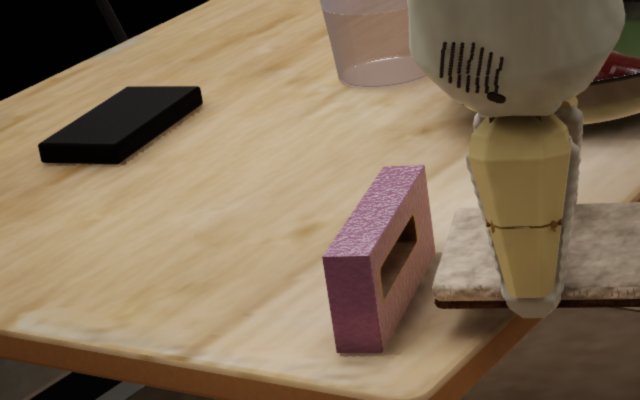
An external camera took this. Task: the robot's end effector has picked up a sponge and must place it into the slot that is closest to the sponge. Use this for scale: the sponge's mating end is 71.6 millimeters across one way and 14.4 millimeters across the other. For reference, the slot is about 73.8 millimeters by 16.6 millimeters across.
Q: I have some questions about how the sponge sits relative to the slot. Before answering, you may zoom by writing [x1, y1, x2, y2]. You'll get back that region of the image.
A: [250, 10, 640, 400]
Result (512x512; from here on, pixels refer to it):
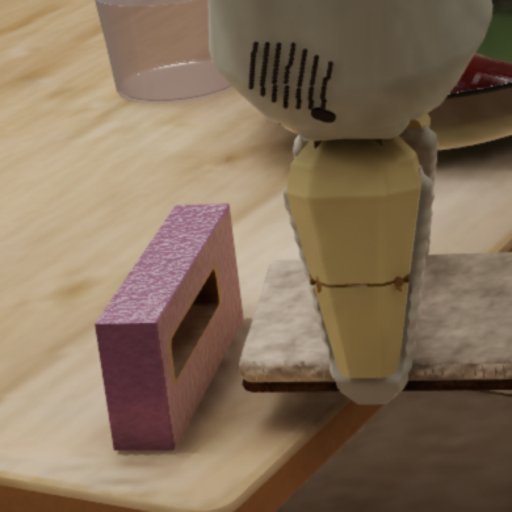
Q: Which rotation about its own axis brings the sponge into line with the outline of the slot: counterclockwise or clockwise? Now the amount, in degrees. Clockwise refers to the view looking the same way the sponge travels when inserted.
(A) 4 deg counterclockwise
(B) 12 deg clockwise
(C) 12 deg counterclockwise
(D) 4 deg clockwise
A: B
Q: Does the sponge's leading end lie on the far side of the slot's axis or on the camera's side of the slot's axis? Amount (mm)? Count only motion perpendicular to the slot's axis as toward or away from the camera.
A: camera's side, 2.0 mm
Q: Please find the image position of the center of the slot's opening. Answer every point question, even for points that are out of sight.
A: [195, 321]
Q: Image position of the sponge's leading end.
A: [253, 324]
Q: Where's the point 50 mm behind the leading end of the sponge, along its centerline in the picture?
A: [383, 321]
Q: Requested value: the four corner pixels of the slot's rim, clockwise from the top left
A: [214, 265], [219, 303], [175, 381], [170, 340]
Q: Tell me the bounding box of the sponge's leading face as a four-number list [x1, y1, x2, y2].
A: [235, 260, 271, 391]
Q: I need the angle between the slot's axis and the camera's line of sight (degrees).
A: 75 deg
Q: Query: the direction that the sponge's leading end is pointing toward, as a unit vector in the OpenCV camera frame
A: [-0.95, 0.03, 0.30]
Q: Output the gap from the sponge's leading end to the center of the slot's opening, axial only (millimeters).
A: 23.6 mm
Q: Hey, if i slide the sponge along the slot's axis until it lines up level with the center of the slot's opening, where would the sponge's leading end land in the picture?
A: [194, 325]
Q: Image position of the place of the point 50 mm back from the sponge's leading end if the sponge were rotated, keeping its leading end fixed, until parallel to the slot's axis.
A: [382, 321]
